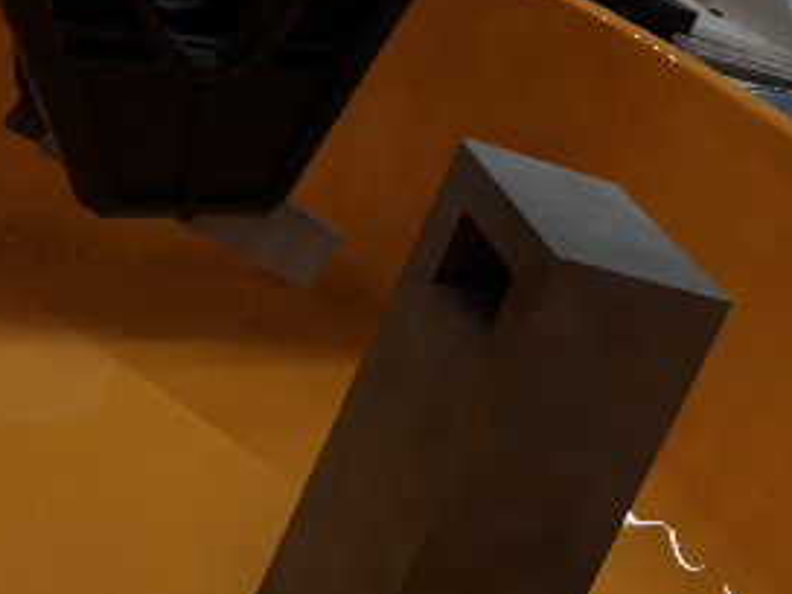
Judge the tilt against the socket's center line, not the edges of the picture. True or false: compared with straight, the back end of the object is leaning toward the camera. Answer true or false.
true

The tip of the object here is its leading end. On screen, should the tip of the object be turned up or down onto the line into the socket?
up

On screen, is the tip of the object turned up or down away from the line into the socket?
down

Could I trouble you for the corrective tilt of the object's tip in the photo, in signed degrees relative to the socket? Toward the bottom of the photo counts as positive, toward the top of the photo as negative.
-13.2°

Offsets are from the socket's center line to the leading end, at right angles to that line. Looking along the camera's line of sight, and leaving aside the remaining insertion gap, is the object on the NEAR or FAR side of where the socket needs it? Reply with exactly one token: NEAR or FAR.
FAR

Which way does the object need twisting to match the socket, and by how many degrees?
Clockwise, 14.7°

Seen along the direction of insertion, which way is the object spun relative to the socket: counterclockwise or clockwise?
It's spun counterclockwise.

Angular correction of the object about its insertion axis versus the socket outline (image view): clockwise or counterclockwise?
clockwise
